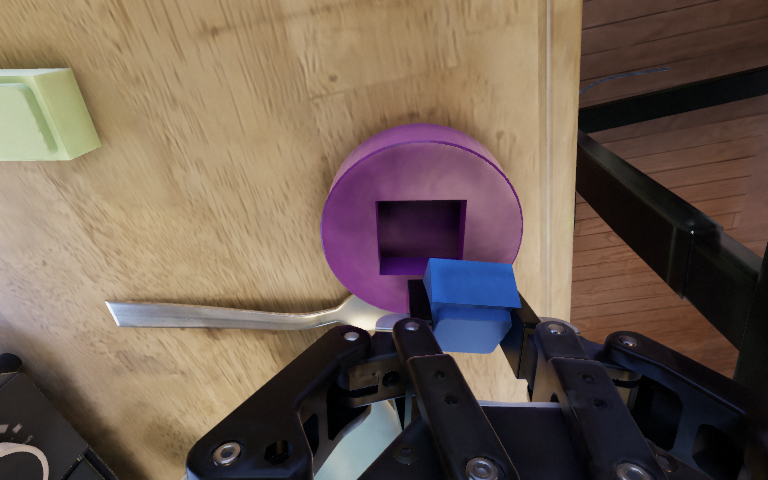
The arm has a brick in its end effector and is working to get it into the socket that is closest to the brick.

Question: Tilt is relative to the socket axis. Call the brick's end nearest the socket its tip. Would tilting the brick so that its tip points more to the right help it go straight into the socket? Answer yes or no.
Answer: no
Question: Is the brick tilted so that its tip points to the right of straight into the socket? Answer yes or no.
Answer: yes
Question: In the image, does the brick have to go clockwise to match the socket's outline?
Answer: No.
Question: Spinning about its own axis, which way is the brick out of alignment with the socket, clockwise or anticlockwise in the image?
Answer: It's out clockwise.
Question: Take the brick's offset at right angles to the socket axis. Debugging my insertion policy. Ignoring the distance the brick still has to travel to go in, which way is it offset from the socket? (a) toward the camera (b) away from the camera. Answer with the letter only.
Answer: b
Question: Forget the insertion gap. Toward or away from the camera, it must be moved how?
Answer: Toward the camera
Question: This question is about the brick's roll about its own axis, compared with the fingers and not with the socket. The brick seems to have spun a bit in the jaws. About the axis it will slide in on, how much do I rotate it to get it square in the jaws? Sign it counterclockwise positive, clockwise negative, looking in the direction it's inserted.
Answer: 5°
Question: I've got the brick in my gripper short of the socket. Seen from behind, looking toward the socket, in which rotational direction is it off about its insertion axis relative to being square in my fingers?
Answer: Clockwise
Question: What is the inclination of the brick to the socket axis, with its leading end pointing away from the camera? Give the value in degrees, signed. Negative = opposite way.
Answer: -19
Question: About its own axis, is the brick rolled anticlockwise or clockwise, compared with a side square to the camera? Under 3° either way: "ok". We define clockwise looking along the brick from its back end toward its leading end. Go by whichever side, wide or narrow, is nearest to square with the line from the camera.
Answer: Clockwise
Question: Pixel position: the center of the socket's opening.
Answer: (420, 239)
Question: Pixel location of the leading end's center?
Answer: (461, 283)
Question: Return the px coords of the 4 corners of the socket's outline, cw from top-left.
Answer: (375, 201), (467, 198), (461, 274), (379, 275)
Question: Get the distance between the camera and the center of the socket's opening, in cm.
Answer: 16.7 cm
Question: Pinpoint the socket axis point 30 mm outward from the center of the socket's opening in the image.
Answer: (424, 283)
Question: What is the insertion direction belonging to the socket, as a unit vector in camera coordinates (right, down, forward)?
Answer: [0.03, -0.51, 0.86]
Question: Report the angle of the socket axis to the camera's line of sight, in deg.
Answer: 31
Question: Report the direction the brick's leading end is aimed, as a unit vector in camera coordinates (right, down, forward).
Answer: [0.02, -0.77, 0.64]
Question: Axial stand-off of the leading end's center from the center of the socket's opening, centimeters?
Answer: 1.11 cm
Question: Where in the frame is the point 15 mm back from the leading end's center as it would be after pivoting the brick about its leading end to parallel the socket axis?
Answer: (466, 307)
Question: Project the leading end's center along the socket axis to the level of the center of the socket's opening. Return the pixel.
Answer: (457, 268)
